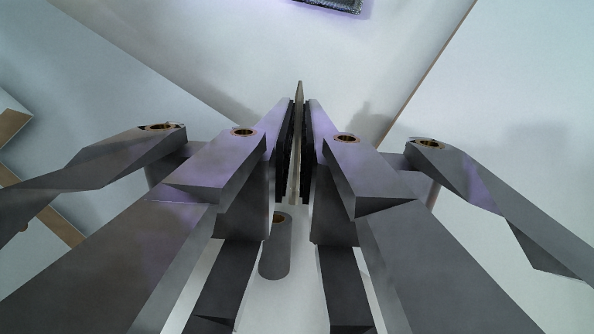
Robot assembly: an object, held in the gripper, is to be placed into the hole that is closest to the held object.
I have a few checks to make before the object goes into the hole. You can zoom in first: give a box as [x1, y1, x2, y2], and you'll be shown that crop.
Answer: [230, 150, 340, 260]
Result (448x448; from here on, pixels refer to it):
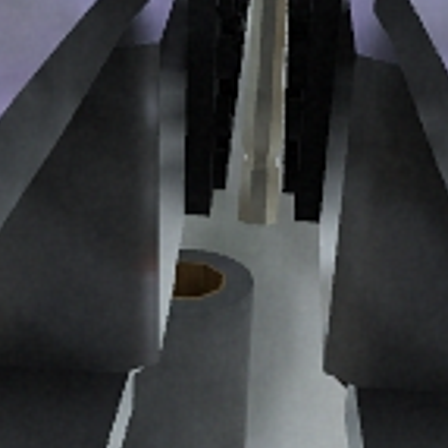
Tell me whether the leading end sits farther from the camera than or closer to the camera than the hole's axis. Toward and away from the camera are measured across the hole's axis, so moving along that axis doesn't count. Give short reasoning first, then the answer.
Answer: Leading end at [257, 218], hole at [185, 279]
Gap along the axis ≈ 11.9 mm
Pushed straight in, it lands at [253, 288]
Its miss has a component of 7.0 px closer to the camera
Scale that way ≈ 3.06 px/mm
Offset = 7.0 / 3.06 = 2.3 mm
Final answer: closer
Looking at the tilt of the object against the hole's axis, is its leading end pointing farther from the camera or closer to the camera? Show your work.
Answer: Leading end at [257, 218]
30 mm back along its center line: [268, 24]
If it were straight, that would be at [267, 27]
The difference has a component of 3.2 px farther from the camera
At about 1.47 px/mm, that's 3.2 / 1.47 = 2.2 mm
Its tail end leans asin(2.2 / 30) = 4° that way, so its leading end points closer to the camera
Final answer: closer
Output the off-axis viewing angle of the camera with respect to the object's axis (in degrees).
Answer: 70
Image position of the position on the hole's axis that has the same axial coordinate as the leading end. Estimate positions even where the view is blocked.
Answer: [188, 209]
